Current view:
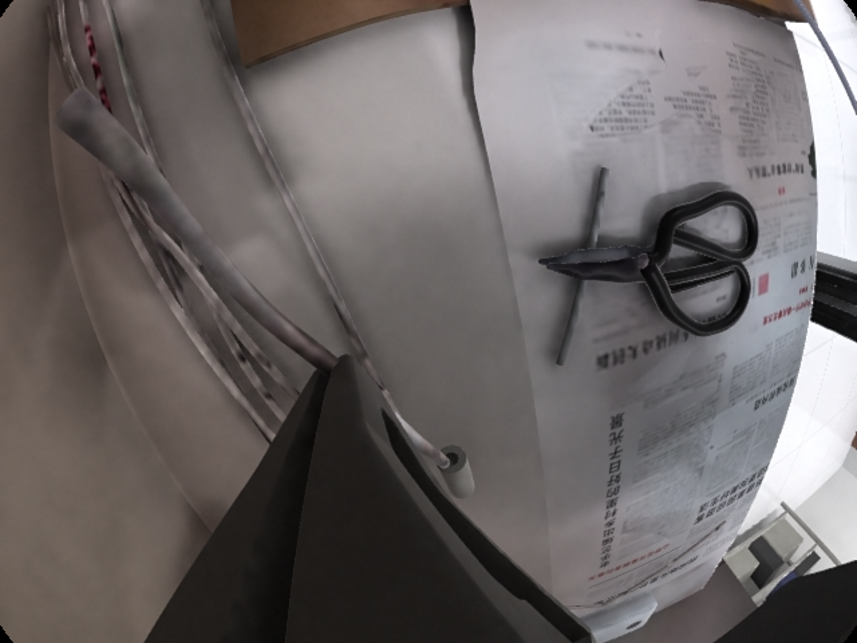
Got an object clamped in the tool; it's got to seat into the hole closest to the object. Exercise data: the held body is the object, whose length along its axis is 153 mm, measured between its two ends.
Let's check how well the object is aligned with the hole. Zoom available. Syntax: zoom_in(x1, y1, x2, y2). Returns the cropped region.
zoom_in(400, 380, 540, 520)
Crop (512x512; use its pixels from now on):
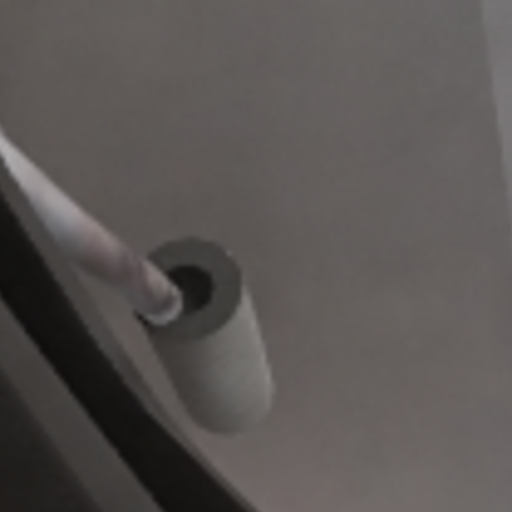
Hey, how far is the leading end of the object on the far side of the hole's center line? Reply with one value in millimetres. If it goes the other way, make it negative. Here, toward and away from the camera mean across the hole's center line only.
-2.1
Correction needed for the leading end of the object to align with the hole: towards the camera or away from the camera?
Away
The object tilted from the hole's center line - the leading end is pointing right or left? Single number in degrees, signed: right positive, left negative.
10.9
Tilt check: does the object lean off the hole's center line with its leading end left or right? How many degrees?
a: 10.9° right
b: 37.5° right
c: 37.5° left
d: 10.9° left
a
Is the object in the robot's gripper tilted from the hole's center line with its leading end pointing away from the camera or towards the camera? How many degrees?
Away, 1.6°
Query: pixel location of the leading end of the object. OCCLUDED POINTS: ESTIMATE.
(161, 303)
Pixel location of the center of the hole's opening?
(186, 288)
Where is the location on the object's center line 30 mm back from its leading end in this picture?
(57, 226)
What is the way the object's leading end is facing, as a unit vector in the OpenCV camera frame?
[0.35, 0.56, 0.75]
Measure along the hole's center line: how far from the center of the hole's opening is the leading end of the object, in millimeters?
4.0 mm
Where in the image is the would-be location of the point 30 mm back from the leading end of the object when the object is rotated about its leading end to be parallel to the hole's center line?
(111, 193)
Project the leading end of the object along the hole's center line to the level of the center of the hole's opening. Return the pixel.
(166, 315)
